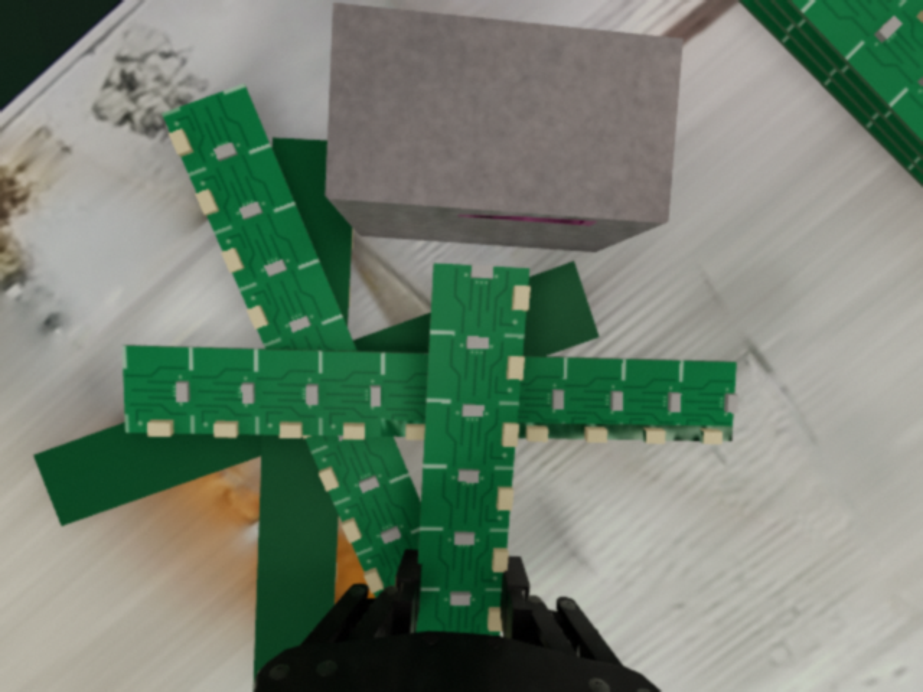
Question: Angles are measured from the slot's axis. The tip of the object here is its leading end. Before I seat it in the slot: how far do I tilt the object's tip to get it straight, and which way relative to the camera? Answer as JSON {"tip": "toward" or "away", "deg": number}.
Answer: {"tip": "away", "deg": 4}
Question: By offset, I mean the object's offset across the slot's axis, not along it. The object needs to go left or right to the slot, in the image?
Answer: Right
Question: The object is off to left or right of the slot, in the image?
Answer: Left
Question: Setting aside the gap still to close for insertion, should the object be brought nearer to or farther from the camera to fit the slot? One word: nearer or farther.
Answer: nearer
